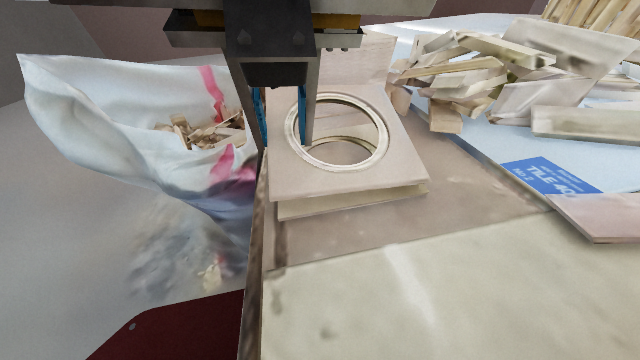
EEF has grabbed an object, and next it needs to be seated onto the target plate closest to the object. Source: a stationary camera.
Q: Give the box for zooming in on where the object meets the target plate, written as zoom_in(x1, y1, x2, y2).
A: zoom_in(140, 0, 410, 270)
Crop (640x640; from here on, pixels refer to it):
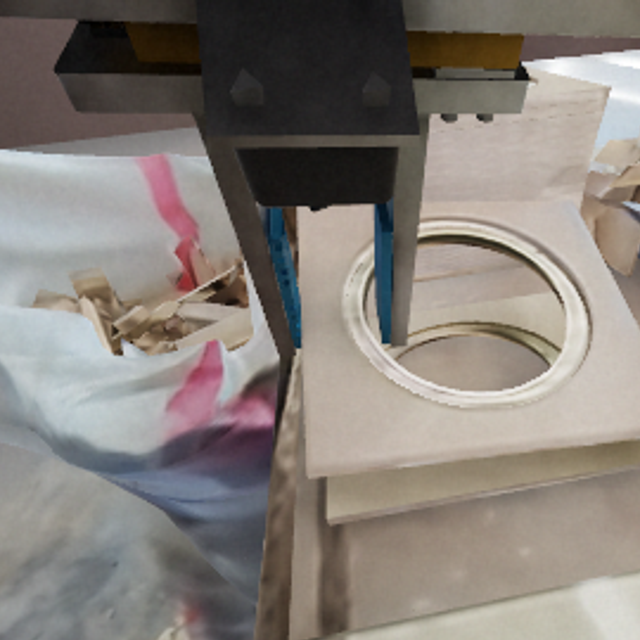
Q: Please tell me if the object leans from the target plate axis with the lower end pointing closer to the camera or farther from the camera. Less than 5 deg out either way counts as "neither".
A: farther
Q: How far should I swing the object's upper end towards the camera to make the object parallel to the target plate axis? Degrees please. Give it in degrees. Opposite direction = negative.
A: -16
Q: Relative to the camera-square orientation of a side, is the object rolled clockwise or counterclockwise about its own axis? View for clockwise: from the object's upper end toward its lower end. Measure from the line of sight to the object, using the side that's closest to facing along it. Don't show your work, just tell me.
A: counterclockwise
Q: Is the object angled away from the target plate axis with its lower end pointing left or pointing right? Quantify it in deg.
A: left, 10 deg
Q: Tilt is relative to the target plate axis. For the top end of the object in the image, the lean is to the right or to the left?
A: right
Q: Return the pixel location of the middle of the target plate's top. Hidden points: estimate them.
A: (468, 376)
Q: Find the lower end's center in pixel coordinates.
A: (467, 311)
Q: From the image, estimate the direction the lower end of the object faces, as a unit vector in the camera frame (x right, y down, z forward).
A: [-0.09, 0.50, 0.86]
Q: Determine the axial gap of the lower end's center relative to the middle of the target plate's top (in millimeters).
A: 31.5 mm
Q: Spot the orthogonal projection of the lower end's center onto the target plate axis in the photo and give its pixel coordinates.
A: (468, 310)
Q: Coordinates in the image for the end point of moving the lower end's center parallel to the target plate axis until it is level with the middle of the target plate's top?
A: (468, 377)
